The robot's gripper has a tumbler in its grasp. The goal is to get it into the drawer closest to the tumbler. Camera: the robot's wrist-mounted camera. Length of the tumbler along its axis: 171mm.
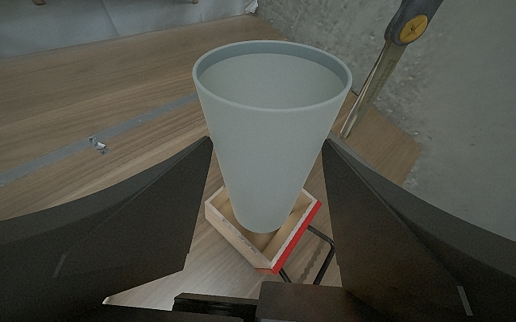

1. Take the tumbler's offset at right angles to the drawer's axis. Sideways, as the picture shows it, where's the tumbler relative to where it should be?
Too far left
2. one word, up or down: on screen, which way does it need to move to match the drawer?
up
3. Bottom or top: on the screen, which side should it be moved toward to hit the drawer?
top
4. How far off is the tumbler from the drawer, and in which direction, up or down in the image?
8.9 mm down
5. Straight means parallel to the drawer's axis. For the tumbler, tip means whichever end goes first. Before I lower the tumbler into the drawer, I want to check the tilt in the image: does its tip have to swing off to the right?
No
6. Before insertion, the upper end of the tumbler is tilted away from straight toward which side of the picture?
Left
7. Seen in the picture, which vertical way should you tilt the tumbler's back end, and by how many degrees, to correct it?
Down, 11°
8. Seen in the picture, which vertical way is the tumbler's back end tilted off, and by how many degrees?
Up, 11°
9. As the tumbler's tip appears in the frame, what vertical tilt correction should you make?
Tip tilted up
